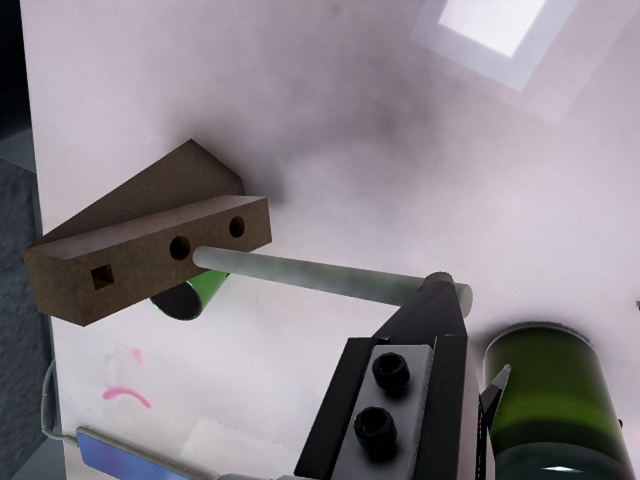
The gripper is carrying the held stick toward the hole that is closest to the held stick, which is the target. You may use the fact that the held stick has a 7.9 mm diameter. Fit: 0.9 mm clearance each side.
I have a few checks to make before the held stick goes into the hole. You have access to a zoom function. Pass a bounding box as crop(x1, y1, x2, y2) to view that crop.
crop(160, 170, 300, 310)
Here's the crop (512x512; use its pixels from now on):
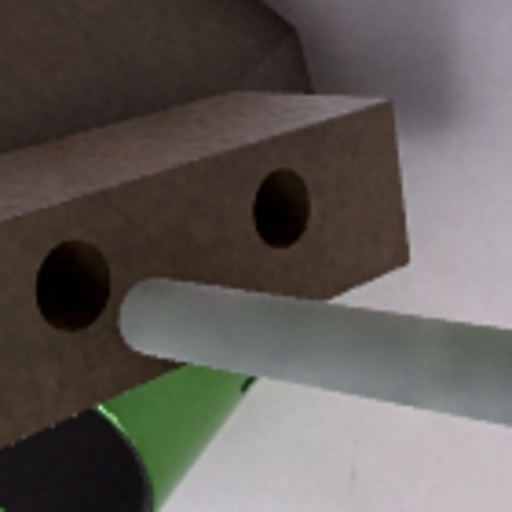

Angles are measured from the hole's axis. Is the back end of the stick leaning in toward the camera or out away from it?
toward

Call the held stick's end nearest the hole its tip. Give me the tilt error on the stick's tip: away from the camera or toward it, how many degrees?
Away from the camera, 8°

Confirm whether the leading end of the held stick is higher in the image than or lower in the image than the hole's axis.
lower

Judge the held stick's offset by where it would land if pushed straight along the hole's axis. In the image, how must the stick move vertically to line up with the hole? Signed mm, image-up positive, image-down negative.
+1.9 mm

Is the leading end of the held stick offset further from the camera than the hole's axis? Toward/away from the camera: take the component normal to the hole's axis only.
yes

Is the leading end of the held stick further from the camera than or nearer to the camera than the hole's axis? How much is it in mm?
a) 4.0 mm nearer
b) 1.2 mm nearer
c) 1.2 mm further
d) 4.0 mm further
d

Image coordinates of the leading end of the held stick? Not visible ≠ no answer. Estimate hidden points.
[149, 315]

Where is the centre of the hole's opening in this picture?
[74, 286]

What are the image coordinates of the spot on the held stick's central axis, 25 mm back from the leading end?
[303, 342]

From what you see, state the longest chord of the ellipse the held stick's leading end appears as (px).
76 px

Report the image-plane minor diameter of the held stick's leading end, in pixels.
64 px

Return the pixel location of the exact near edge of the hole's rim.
[35, 280]

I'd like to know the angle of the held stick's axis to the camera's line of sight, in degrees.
35°

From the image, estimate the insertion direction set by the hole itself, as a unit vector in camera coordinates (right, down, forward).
[-0.84, -0.09, 0.53]

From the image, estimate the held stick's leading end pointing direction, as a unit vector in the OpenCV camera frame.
[-0.76, -0.07, 0.65]

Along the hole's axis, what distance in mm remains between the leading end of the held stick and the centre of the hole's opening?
7.4 mm

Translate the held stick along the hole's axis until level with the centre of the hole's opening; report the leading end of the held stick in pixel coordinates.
[100, 308]
